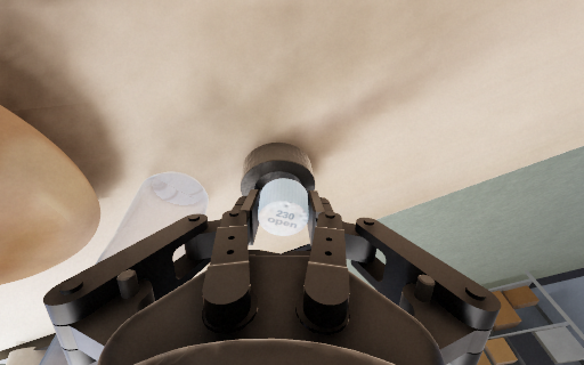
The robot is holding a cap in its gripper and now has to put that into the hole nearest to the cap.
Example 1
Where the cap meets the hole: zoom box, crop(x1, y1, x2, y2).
crop(220, 130, 340, 250)
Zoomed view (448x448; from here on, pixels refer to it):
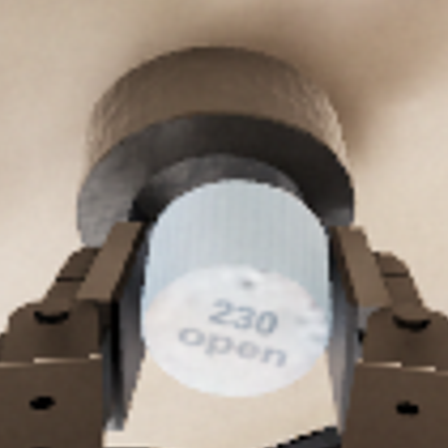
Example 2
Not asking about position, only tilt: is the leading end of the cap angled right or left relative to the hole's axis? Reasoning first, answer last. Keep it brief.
Leading end at (239, 250)
20 mm back along its center line: (235, 325)
If it were straight, that would be at (247, 335)
The difference has a component of 10.5 px left
At about 5.78 px/mm, that's 10.5 / 5.78 = 1.8 mm
Its rear end leans asin(1.8 / 20) = 5° that way, so its leading end points right
So: right
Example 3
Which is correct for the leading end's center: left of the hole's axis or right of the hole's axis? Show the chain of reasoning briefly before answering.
Leading end at (239, 250), hole at (218, 222)
Gap along the axis ≈ 11.9 mm
Pushed straight in, it lands at (235, 207)
Its miss has a component of 18.3 px right
Scale that way ≈ 4.93 px/mm
Offset = 18.3 / 4.93 = 3.7 mm
So: right
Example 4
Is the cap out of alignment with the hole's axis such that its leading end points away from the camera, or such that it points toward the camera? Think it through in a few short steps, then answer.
Leading end at (239, 250)
20 mm back along its center line: (235, 325)
If it were straight, that would be at (247, 335)
The difference has a component of 9.5 px toward the camera
At about 3.53 px/mm, that's 9.5 / 3.53 = 2.7 mm
Its rear end leans asin(2.7 / 20) = 8° that way, so its leading end points away from the camera
So: away
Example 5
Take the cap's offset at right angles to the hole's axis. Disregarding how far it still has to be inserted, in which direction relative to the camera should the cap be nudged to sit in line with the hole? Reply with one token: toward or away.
away
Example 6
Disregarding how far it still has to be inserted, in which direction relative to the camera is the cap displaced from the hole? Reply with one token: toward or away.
toward
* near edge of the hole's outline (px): (211, 155)
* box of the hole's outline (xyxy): [128, 155, 305, 281]
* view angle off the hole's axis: 45 degrees
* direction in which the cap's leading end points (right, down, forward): [0.00, -0.59, 0.81]
